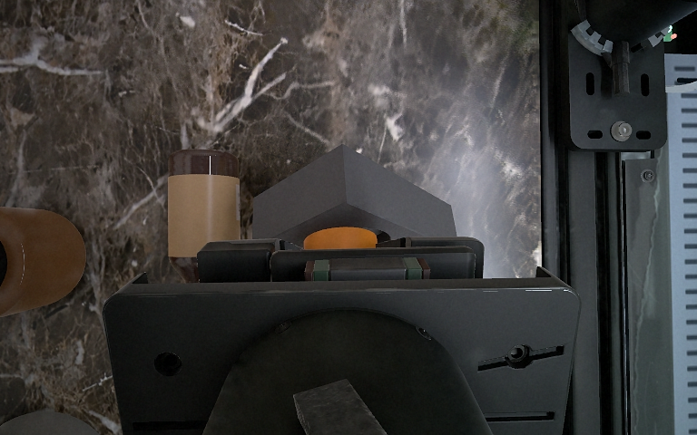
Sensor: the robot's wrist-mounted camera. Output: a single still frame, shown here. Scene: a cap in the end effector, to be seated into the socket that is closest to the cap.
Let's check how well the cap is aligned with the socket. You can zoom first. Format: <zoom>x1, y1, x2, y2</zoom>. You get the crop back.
<zoom>250, 90, 450, 290</zoom>
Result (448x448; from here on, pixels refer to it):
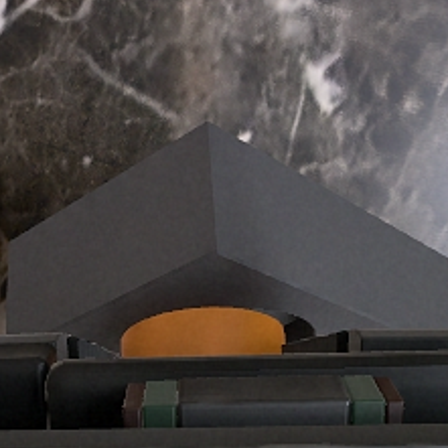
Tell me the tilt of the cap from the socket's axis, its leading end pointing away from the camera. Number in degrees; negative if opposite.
-1
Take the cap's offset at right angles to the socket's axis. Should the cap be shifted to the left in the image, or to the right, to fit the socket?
It should be shifted to the right.
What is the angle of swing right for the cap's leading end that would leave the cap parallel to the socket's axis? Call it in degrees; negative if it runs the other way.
0
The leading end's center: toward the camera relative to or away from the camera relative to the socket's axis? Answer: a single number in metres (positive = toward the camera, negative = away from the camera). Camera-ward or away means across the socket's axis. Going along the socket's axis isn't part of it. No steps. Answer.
0.016
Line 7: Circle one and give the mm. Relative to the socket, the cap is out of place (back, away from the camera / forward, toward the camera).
Forward, toward the camera, 16 mm
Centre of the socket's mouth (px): (232,342)
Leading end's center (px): (202,338)
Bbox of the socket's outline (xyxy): [149, 308, 315, 370]
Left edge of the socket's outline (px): (148,348)
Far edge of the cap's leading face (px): (205,365)
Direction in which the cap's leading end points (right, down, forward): [-0.07, -0.91, 0.40]
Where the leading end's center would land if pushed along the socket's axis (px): (201,316)
